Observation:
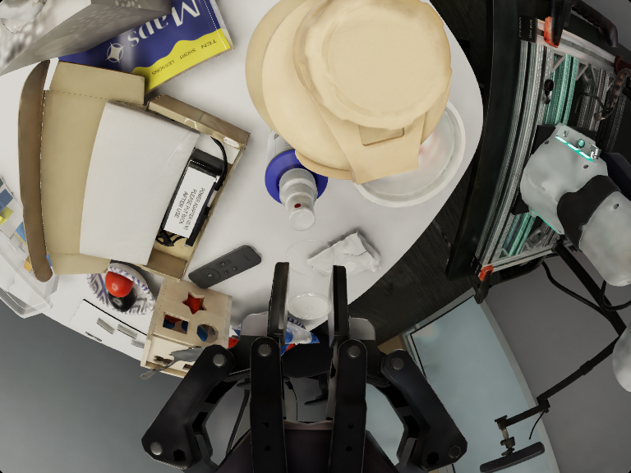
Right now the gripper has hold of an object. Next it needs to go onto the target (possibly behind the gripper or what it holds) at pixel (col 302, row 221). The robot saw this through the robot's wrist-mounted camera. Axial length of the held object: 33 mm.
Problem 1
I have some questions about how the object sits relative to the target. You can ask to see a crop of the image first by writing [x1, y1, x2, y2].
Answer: [240, 160, 390, 310]
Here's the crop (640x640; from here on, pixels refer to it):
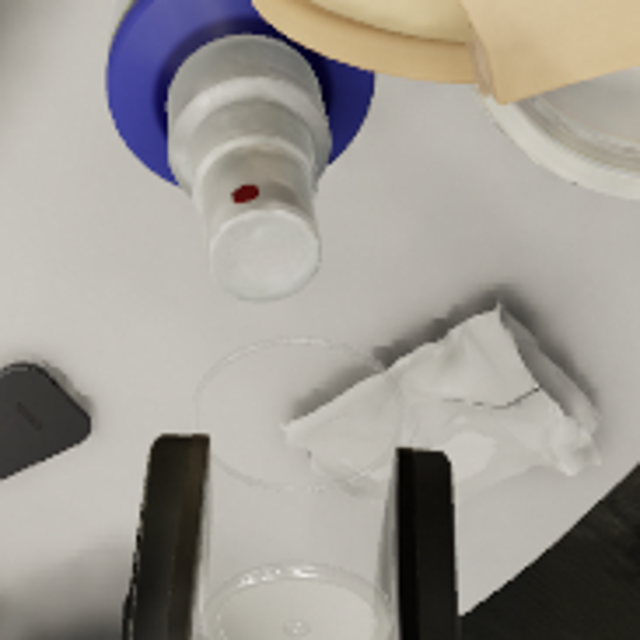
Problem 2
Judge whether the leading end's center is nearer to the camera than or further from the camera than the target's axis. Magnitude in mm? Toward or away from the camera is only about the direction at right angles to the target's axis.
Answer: further, 0.5 mm
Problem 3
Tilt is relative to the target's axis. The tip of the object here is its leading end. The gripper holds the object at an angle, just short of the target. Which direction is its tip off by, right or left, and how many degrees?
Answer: Right, 6 degrees
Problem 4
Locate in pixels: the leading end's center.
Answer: (298, 416)
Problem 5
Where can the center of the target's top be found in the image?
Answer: (264, 259)
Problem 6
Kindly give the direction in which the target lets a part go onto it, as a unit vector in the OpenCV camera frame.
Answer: [-0.12, -0.65, 0.75]
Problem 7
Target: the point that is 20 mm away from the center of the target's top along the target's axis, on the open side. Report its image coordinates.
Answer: (276, 348)
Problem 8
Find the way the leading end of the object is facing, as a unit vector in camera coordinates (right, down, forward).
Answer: [-0.01, -0.64, 0.77]
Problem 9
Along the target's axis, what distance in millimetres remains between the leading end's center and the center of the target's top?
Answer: 32.9 mm
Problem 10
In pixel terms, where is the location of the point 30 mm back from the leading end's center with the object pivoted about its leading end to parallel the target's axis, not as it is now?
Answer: (327, 608)
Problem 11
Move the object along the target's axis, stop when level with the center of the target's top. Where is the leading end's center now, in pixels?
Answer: (275, 260)
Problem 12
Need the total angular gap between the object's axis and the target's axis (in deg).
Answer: 6 degrees
